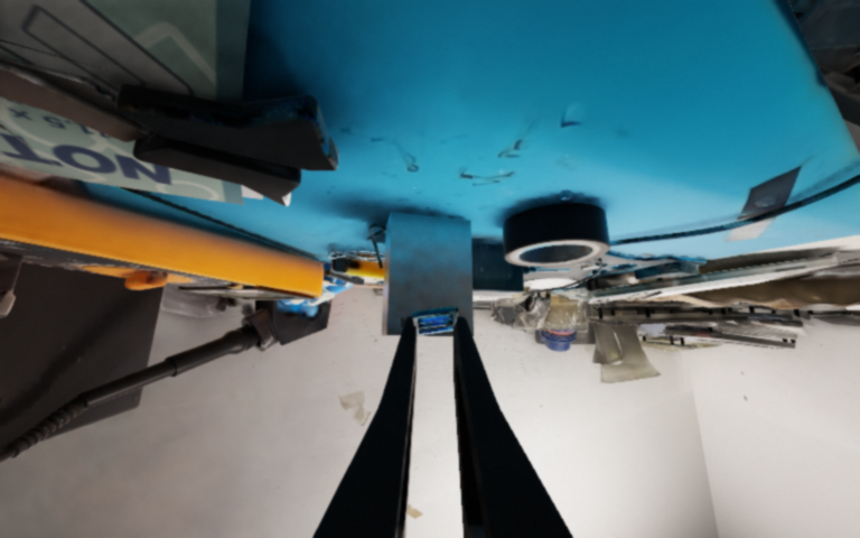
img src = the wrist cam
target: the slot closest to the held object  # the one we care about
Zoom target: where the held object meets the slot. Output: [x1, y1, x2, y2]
[380, 240, 530, 390]
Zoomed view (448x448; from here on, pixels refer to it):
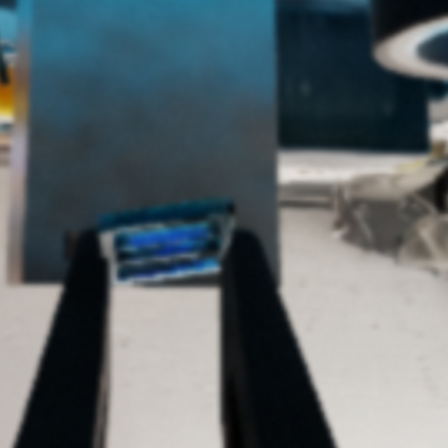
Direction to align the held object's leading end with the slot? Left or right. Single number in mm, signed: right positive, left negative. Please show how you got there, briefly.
Leading end at (165, 271), slot at (128, 247)
Gap along the axis ≈ 23.9 mm
Pushed straight in, it lands at (126, 273)
Its miss has a component of 1.7 px left
Scale that way ≈ 5.88 px/mm
Offset = 1.7 / 5.88 = 0.3 mm
So: 0.3
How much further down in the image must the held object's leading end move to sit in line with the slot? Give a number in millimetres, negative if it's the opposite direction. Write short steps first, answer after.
Leading end at (165, 271), slot at (128, 247)
Gap along the axis ≈ 23.9 mm
Pushed straight in, it lands at (126, 273)
Its miss has a component of 25.8 px down in the image
Scale that way ≈ 6.16 px/mm
Offset = 25.8 / 6.16 = 4.2 mm
So: -4.2
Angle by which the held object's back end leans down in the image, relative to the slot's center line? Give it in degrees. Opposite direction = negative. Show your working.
Leading end at (165, 271)
30 mm back along its center line: (191, 229)
If it were straight, that would be at (241, 268)
The difference has a component of 38.6 px up in the image
At about 9.46 px/mm, that's 38.6 / 9.46 = 4.1 mm
Its back end leans asin(4.1 / 30) = 8° that way, so its leading end points down in the image
So: -8
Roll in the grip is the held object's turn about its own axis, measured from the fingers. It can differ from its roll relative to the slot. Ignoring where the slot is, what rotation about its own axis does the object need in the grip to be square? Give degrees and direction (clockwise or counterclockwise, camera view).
8° clockwise
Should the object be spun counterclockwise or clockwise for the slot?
Clockwise
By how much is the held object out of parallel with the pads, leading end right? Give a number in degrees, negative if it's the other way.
-3
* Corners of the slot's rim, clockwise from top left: (69, 232), (185, 234), (185, 262), (68, 260)
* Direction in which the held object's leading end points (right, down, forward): [-0.07, 0.35, 0.94]
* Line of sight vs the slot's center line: 14°
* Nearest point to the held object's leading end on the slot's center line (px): (167, 241)
